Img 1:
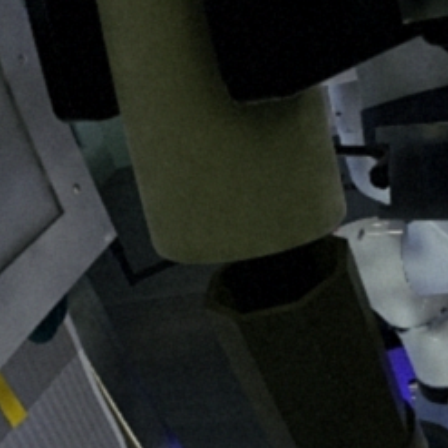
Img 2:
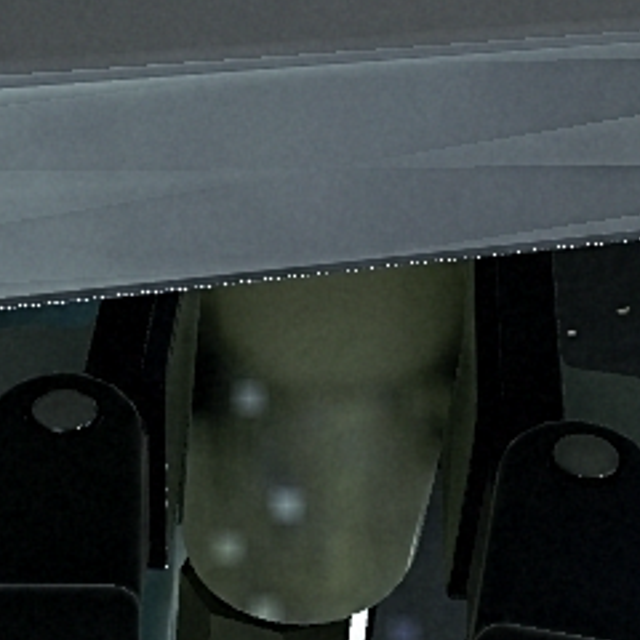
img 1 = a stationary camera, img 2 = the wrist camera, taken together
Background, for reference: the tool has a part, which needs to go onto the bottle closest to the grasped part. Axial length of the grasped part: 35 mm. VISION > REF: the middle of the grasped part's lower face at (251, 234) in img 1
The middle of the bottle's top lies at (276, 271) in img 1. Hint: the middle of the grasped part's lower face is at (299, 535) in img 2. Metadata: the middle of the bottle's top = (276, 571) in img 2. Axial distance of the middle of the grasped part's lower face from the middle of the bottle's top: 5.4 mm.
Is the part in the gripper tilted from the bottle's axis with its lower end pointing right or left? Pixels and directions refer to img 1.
Left
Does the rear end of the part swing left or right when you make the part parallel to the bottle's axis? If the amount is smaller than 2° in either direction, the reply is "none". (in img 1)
Left
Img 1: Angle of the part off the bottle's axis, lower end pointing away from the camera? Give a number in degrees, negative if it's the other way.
-10
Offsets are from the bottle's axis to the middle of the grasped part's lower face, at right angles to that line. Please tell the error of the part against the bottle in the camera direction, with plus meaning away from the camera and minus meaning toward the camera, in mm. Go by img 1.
+1.6 mm
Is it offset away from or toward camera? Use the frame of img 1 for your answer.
Away
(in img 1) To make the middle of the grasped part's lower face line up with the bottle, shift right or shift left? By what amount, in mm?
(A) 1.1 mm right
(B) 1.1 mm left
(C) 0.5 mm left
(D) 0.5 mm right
A
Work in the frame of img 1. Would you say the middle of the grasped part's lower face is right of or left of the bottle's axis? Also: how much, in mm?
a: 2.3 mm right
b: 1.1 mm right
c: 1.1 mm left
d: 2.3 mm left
c
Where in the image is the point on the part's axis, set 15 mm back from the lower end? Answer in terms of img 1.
(229, 119)
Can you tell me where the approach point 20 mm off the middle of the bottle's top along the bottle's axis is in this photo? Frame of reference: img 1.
(221, 131)
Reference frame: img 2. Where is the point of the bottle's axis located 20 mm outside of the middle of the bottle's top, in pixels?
(293, 415)
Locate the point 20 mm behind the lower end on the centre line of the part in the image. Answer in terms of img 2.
(315, 404)
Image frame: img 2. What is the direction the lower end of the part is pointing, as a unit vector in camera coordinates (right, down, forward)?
[-0.04, 0.60, 0.80]
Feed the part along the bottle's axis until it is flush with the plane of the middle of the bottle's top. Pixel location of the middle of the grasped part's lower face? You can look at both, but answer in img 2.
(295, 575)
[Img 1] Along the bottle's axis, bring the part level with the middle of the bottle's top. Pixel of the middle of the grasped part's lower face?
(265, 269)
